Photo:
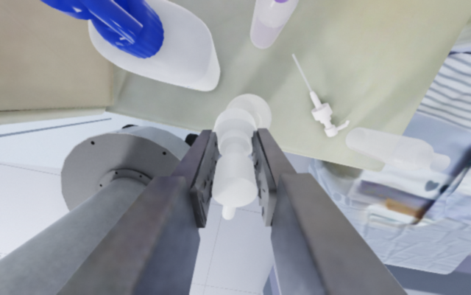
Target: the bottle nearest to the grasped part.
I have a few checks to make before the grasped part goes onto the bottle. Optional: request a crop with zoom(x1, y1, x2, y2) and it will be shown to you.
zoom(130, 70, 280, 220)
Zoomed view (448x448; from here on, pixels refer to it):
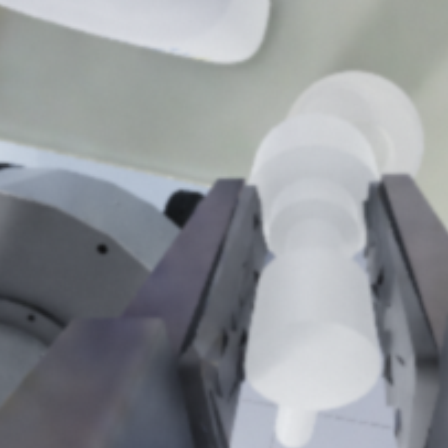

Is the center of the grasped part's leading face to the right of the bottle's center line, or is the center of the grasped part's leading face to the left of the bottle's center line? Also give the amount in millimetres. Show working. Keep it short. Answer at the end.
Leading end at [315, 171], bottle at [355, 151]
Gap along the axis ≈ 39.4 mm
Pushed straight on, it lands at [316, 148]
Its miss has a component of 39.0 px to the left
Scale that way ≈ 3.42 px/mm
Offset = 39.0 / 3.42 = 11.4 mm
Answer: Left, 11.4 mm

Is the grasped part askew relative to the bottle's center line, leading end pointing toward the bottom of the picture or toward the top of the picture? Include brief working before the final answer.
Leading end at [315, 171]
50 mm back along its center line: [308, 375]
If it were straight, that would be at [311, 252]
The difference has a component of 133.7 px toward the bottom of the picture
At about 8.23 px/mm, that's 133.7 / 8.23 = 16.2 mm
Its back end leans asin(16.2 / 50) = 19° that way, so its leading end points toward the top of the picture
Answer: Up

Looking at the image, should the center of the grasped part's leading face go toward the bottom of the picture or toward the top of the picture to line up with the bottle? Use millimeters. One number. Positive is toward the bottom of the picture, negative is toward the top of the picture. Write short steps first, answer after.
Leading end at [315, 171], bottle at [355, 151]
Gap along the axis ≈ 39.4 mm
Pushed straight on, it lands at [316, 148]
Its miss has a component of 3.0 px toward the top of the picture
Scale that way ≈ 3.46 px/mm
Offset = 3.0 / 3.46 = 0.9 mm
Answer: 0.9
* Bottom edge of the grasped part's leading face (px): [315, 220]
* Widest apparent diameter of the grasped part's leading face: 120 px
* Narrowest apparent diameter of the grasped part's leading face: 107 px
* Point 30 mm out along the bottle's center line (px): [365, 168]
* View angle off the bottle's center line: 8 degrees
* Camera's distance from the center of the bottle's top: 13.3 cm
